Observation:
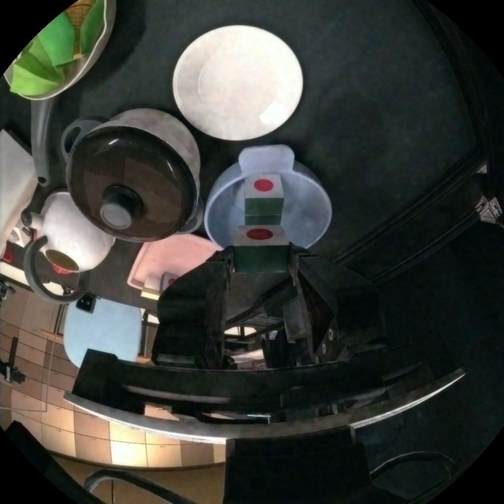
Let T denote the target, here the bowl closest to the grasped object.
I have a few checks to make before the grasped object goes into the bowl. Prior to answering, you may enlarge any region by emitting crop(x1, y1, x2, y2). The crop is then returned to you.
crop(100, 20, 380, 300)
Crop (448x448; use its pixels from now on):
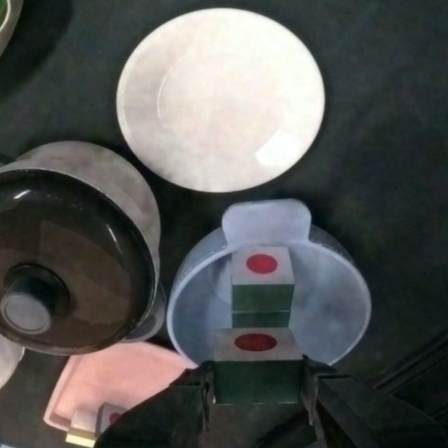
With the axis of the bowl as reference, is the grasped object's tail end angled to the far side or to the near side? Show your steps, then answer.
If it were straight, the grasped object would be seen about 52° from end-on
It's seen about 24° from end-on
Its tail end leans 52 - 24 = 28° to the near side, so its leading end points to the far side
Answer: near side
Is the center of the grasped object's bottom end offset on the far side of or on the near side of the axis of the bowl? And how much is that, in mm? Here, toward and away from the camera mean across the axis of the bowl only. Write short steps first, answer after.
Leading end at (253, 346), bowl at (271, 327)
Gap along the axis ≈ 23.4 mm
Pushed straight in, it lands at (249, 313)
Its miss has a component of 17.4 px to the near side
Scale that way ≈ 1.22 px/mm
Offset = 17.4 / 1.22 = 14.3 mm
Answer: near side, 14.3 mm
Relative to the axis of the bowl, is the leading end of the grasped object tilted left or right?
left
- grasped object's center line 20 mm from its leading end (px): (255, 365)
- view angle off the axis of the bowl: 49 degrees
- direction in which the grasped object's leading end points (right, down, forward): [-0.03, -0.47, 0.88]
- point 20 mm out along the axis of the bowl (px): (276, 355)
